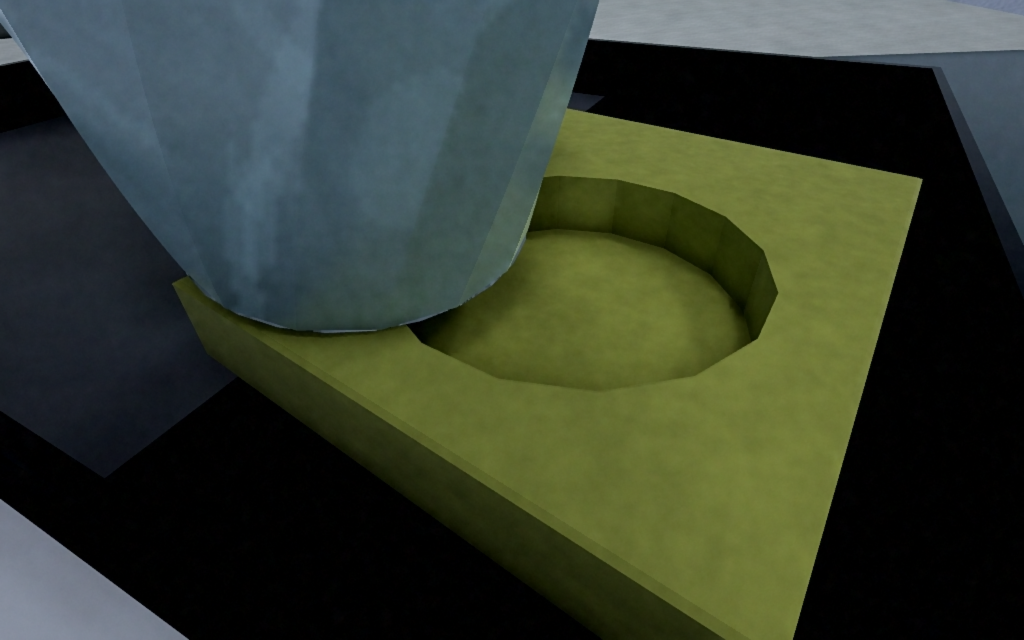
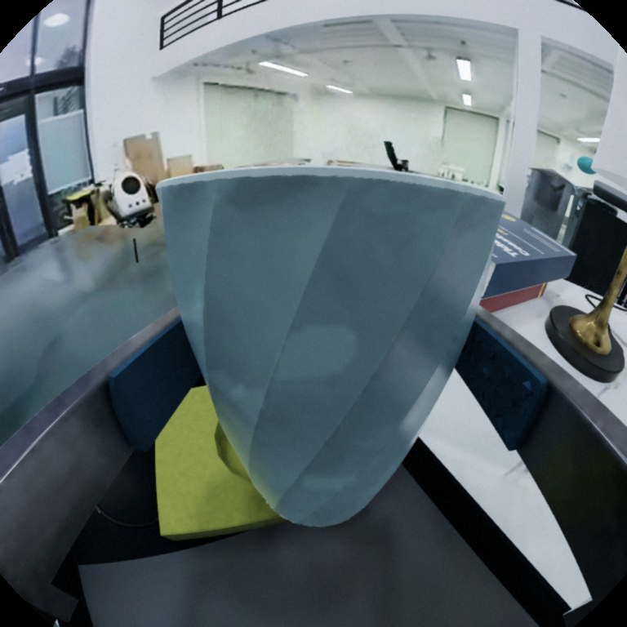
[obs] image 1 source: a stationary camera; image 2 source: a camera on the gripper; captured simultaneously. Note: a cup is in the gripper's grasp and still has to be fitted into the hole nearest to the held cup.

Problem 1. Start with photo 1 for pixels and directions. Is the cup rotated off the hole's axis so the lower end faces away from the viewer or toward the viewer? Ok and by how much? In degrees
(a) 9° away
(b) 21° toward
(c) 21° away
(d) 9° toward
a

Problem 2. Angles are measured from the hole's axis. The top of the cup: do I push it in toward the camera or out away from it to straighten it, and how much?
Out away from the camera, 9 degrees

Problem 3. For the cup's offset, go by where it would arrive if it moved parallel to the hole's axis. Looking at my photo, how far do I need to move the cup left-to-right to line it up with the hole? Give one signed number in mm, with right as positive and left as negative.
+35.6 mm

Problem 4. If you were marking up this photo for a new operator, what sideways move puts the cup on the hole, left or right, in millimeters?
Right, 35.6 mm

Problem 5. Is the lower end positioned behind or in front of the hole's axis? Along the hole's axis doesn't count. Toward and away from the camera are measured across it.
Behind

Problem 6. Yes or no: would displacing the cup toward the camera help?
Yes

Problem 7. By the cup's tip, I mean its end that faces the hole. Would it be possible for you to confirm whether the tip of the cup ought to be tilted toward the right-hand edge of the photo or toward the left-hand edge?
It ought to be tilted toward the right-hand edge.

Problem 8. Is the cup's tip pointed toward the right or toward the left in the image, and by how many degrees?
Toward the left, 4°
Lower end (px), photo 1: (362, 209)
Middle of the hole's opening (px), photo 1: (573, 252)
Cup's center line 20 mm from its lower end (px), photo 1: (344, 95)
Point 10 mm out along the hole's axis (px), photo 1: (577, 198)
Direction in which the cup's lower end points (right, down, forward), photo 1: [-0.08, 0.69, 0.72]
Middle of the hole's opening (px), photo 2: (270, 431)
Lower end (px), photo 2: (317, 473)
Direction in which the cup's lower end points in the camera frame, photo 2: [-0.02, 0.89, 0.45]
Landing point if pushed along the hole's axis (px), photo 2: (316, 476)
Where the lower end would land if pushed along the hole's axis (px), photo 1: (367, 234)
